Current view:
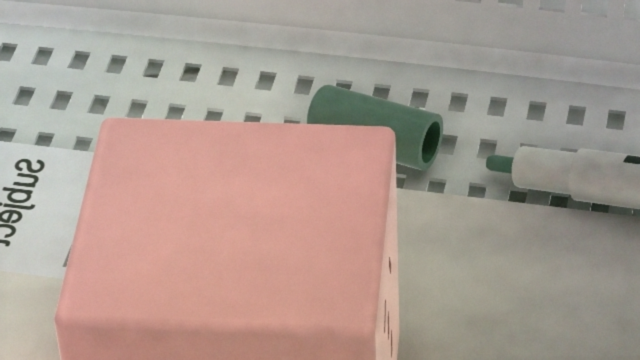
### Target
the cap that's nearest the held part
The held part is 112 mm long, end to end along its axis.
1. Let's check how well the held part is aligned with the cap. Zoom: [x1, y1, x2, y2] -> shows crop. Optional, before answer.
[370, 40, 630, 300]
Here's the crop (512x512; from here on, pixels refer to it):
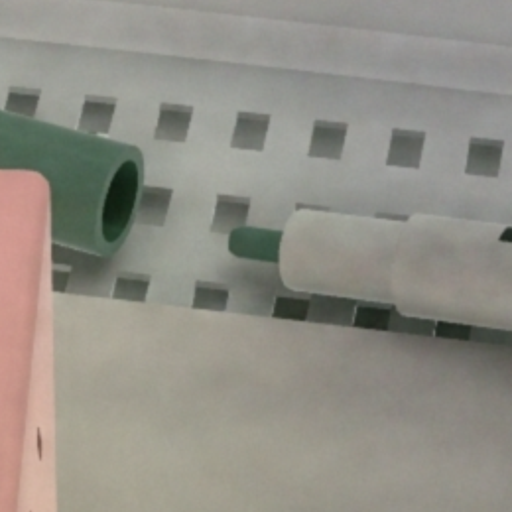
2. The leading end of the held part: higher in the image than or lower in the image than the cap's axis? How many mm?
Lower, 1.1 mm
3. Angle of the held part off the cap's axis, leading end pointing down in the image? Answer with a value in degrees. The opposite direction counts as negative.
7
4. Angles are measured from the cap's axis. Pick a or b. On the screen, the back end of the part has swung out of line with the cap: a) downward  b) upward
b
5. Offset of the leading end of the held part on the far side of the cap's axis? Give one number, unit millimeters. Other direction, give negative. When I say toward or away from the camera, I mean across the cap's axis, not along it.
8.1
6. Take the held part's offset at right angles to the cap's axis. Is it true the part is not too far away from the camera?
No
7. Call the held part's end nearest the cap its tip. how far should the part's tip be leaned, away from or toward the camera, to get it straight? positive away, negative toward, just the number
-3°
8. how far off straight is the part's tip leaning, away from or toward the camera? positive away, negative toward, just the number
+3°
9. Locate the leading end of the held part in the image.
[229, 240]
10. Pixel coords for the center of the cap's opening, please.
[119, 201]
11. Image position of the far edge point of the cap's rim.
[134, 205]
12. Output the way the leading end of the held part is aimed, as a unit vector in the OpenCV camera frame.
[-0.89, -0.13, 0.44]
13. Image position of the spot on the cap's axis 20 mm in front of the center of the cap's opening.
[273, 243]
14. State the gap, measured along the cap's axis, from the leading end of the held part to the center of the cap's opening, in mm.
11.9 mm
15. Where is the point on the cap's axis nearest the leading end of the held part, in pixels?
[210, 226]
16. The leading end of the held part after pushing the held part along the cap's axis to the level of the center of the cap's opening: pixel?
[139, 215]
